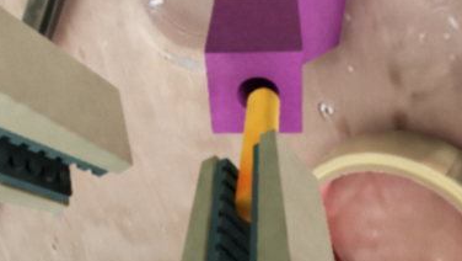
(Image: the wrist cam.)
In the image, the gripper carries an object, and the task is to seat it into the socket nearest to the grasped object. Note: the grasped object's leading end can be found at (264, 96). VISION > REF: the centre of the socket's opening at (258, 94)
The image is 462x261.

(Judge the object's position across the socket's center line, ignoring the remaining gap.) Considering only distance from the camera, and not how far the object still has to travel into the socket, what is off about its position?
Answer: It is too close to the camera
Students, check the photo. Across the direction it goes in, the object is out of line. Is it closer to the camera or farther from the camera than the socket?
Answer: Closer
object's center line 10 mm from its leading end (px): (262, 117)
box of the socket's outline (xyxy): [236, 77, 279, 111]
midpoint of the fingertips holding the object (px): (260, 181)
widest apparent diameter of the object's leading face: 27 px
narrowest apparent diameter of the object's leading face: 22 px
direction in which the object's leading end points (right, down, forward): [0.11, -0.49, 0.86]
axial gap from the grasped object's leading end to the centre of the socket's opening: 5 mm
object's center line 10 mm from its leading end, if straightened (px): (263, 118)
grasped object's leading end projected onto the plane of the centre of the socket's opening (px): (264, 86)
